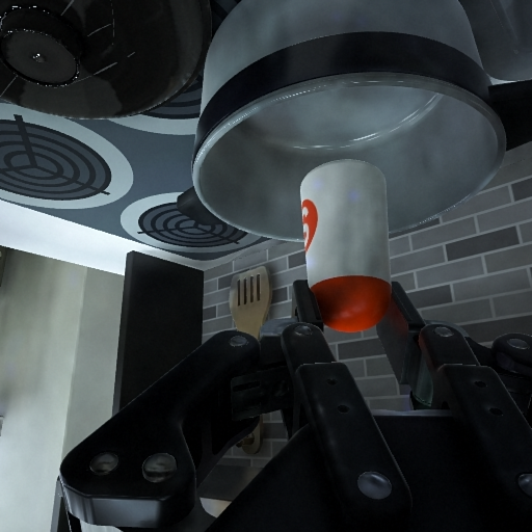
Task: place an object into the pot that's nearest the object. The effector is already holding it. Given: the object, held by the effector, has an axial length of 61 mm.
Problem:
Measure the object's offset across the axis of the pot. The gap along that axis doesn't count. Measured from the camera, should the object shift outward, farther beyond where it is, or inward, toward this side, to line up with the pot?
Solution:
Outward
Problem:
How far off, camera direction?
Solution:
8.8 mm too close to the camera.
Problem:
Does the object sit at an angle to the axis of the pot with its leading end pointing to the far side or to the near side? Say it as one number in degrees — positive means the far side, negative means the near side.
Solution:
5
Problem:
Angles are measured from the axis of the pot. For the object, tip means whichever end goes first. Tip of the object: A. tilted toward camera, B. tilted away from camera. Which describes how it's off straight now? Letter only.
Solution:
B
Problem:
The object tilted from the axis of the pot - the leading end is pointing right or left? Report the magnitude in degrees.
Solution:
1 deg right
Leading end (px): (342, 182)
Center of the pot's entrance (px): (342, 187)
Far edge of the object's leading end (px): (343, 203)
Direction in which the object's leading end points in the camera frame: [0.01, -0.91, 0.40]
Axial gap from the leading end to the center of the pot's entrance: 2.5 mm
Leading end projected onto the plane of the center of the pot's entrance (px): (341, 176)
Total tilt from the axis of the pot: 5 deg
